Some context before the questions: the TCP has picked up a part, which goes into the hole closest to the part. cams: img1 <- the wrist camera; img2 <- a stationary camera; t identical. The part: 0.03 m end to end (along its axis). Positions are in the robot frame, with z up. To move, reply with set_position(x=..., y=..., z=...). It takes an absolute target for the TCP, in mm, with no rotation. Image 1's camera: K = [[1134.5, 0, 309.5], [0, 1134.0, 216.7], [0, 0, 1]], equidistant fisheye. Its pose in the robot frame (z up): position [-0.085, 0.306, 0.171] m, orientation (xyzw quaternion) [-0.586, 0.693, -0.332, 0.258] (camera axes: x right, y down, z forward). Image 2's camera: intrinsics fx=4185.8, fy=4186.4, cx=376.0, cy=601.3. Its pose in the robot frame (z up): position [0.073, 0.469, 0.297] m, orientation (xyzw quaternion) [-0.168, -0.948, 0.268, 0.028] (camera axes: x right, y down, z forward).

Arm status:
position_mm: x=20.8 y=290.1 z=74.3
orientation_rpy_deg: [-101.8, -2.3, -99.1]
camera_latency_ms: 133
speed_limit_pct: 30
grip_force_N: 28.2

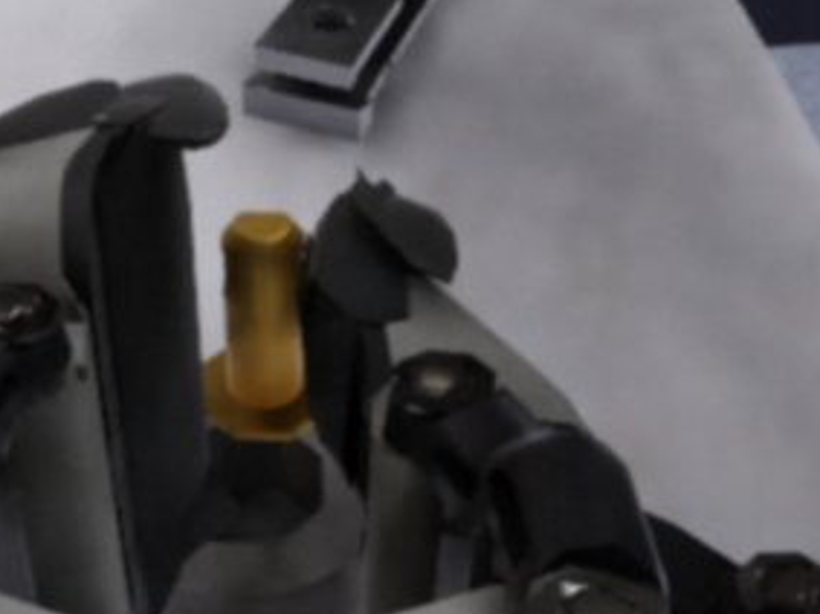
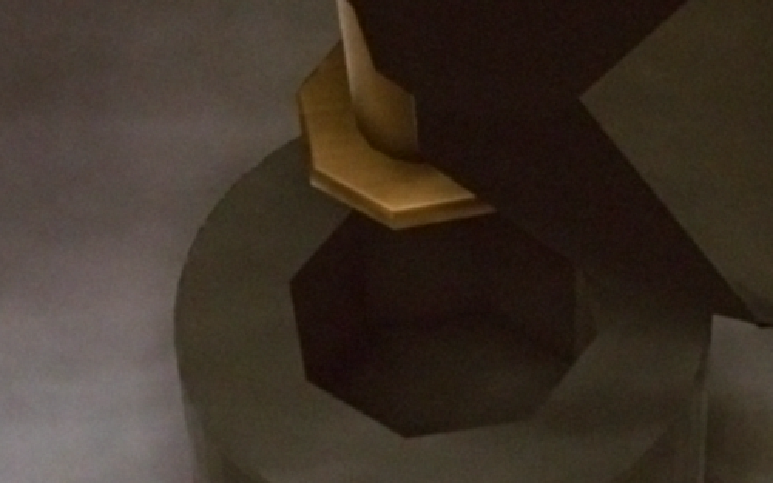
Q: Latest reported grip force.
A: 28.2 N
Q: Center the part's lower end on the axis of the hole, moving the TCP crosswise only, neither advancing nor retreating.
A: set_position(x=21.0, y=292.7, z=74.3)
